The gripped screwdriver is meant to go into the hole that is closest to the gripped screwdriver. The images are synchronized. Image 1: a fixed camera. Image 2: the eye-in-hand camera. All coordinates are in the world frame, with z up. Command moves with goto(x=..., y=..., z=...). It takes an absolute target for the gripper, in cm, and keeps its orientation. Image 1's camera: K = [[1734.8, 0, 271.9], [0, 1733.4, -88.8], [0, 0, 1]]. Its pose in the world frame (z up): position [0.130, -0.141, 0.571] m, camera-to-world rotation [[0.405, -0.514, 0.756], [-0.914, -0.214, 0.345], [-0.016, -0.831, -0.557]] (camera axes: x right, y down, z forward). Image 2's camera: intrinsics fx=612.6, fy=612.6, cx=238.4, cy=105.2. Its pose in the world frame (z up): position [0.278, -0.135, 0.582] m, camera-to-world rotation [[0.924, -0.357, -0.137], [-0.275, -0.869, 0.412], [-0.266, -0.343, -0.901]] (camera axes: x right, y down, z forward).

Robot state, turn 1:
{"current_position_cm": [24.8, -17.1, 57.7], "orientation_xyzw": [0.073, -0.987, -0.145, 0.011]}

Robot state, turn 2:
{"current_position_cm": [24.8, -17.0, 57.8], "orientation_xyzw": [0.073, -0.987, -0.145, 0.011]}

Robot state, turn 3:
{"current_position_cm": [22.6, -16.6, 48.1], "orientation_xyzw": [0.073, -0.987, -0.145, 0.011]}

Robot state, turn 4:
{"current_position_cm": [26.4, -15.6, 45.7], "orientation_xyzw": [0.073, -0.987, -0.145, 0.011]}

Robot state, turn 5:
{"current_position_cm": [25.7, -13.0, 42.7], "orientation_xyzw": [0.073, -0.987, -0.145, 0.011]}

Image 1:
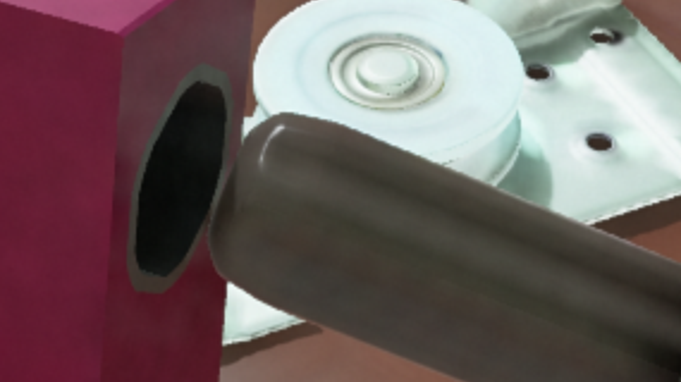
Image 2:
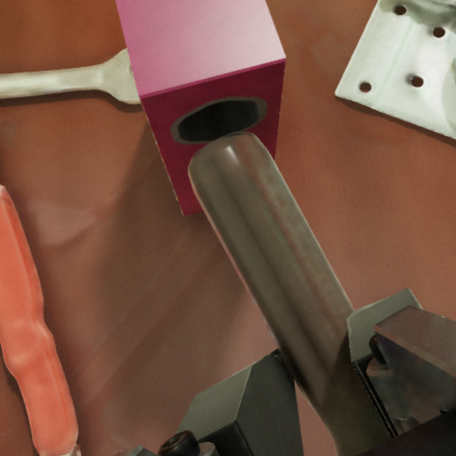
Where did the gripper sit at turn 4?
[26.4, -15.6, 45.7]

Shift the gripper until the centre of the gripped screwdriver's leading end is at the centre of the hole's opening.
goto(x=25.9, y=-12.4, z=42.4)
